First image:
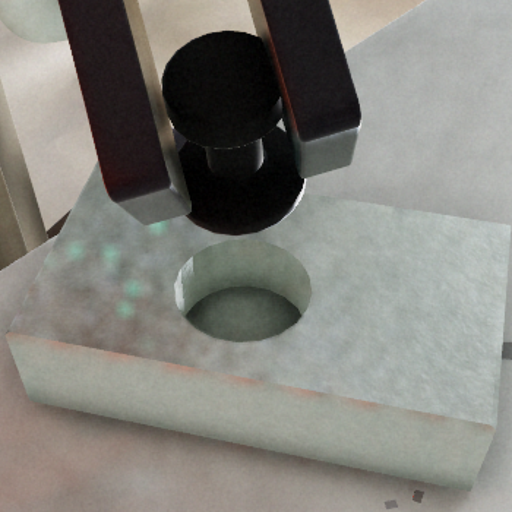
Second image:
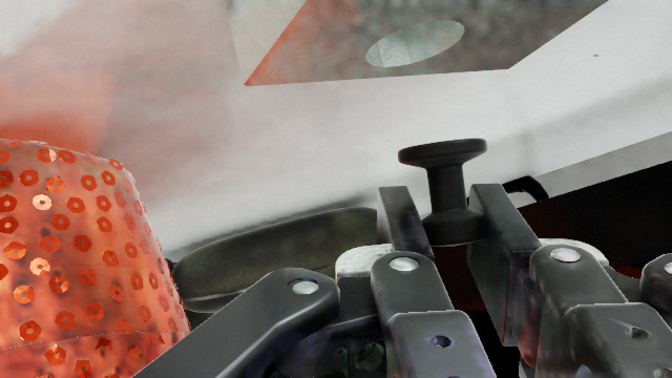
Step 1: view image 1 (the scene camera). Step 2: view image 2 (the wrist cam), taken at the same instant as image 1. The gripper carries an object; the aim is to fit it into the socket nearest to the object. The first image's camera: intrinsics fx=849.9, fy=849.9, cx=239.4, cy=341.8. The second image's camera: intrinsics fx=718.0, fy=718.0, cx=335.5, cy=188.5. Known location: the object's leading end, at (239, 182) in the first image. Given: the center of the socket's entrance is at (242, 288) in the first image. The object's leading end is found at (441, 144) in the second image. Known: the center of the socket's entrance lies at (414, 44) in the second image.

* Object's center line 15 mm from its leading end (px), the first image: (228, 112)
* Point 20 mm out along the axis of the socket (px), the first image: (241, 200)
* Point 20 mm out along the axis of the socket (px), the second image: (438, 126)
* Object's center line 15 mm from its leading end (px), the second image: (449, 210)
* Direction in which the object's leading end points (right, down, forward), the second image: [-0.12, -0.99, 0.02]
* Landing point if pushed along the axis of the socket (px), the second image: (413, 45)
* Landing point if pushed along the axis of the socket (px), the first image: (241, 290)

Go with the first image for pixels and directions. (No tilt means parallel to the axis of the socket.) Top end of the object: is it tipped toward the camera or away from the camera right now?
toward

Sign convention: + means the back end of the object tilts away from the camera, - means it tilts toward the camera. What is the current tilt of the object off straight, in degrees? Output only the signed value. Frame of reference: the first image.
-11

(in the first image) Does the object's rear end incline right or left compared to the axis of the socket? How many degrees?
5° left

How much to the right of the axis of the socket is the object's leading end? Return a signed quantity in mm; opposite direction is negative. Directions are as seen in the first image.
0

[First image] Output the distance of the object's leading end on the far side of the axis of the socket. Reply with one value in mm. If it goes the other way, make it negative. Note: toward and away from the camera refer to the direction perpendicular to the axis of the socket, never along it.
0
